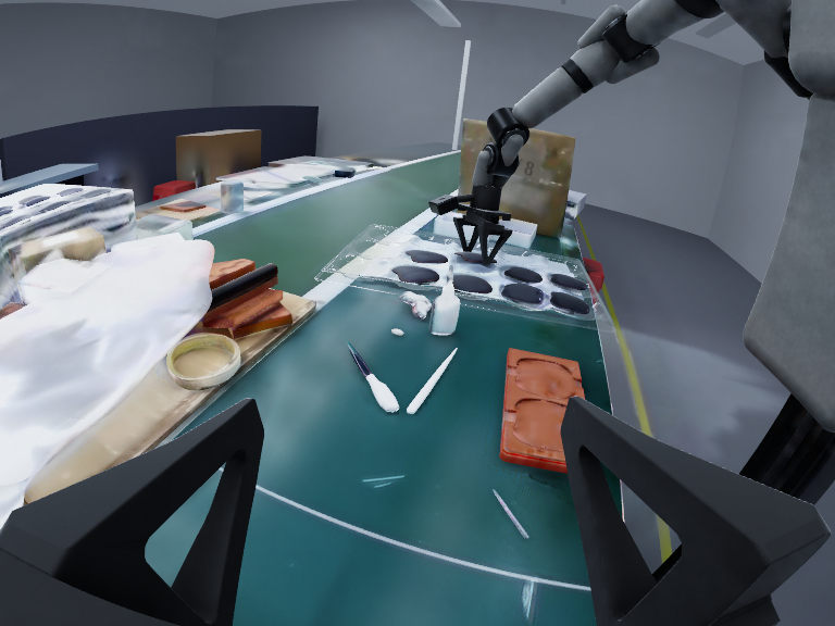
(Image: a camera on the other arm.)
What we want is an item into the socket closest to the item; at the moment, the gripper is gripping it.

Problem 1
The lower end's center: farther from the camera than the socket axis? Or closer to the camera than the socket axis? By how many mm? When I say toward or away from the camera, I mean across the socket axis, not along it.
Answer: Unclear from this view: somewhere between 2.0 mm closer and 24.0 mm farther. A closer look or another angle would help.
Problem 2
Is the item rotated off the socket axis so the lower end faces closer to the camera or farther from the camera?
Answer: closer
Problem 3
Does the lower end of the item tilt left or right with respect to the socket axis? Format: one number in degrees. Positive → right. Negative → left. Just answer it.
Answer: 0
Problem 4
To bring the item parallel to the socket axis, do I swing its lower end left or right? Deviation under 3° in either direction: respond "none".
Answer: none
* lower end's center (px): (475, 258)
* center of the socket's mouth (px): (474, 264)
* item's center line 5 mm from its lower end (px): (475, 255)
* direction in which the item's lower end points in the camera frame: [-0.13, 0.93, 0.34]
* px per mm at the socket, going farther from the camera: 0.2
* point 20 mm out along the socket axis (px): (475, 254)
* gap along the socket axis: 7.6 mm
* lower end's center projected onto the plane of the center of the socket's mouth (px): (474, 261)
